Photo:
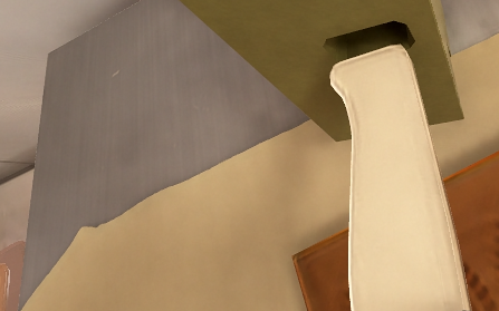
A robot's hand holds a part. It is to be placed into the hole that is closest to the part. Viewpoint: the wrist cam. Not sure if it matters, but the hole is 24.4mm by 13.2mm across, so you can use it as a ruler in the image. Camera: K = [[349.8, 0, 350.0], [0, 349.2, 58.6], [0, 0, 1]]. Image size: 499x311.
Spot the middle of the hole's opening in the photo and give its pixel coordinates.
(368, 44)
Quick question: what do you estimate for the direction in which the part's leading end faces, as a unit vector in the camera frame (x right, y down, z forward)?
[-0.06, -0.74, 0.67]
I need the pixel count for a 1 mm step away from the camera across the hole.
2.2
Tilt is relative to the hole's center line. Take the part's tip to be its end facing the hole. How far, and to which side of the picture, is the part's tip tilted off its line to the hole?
2° to the left
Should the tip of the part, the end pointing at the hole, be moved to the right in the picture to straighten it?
Yes
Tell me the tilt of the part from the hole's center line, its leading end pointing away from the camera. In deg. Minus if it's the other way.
6
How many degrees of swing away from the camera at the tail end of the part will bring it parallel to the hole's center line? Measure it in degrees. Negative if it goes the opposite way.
6
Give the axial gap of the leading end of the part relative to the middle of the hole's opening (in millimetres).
5.5 mm
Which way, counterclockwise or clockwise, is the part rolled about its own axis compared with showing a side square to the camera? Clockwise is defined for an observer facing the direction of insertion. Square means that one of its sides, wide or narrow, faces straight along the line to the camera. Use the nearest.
Counterclockwise
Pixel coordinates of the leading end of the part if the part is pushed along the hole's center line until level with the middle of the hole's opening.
(369, 43)
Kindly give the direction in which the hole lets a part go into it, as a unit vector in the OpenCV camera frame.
[-0.02, -0.81, 0.58]
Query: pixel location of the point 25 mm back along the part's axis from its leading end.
(381, 144)
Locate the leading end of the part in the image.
(370, 59)
